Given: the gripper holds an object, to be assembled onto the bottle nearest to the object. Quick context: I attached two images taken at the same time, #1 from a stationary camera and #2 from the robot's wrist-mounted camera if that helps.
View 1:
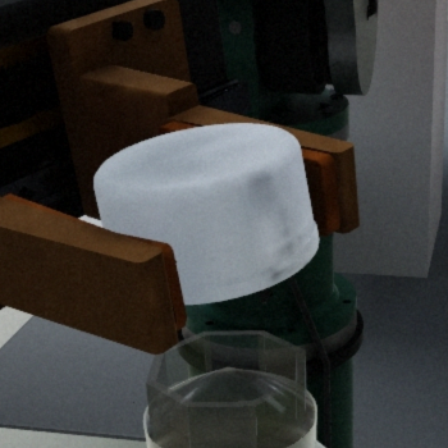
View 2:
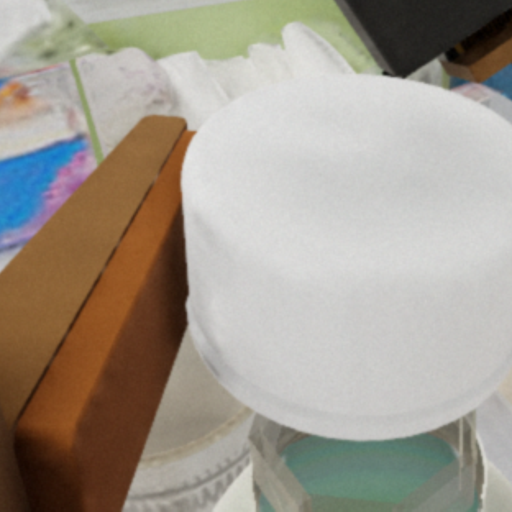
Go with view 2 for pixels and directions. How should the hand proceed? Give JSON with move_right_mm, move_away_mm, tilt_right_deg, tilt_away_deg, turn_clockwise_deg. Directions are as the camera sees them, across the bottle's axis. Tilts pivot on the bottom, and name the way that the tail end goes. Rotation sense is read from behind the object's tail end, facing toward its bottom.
{"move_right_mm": 0.5, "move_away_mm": 1.5, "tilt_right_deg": -5, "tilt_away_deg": 5, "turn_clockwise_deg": 0}
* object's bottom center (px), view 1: (216, 257)
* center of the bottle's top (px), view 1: (228, 365)
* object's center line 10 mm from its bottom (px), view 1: (203, 194)
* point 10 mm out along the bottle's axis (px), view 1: (224, 306)
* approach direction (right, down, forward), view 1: [0.02, 0.91, 0.41]
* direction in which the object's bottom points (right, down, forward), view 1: [0.14, 0.89, 0.43]
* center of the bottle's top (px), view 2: (365, 409)
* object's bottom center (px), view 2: (356, 294)
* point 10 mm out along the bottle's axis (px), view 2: (363, 340)
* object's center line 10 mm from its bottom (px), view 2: (364, 209)
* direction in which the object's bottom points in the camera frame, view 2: [-0.07, 0.83, 0.55]
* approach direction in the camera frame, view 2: [0.03, 0.88, 0.48]
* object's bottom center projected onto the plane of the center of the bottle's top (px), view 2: (361, 421)
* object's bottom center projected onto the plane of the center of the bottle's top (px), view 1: (222, 361)
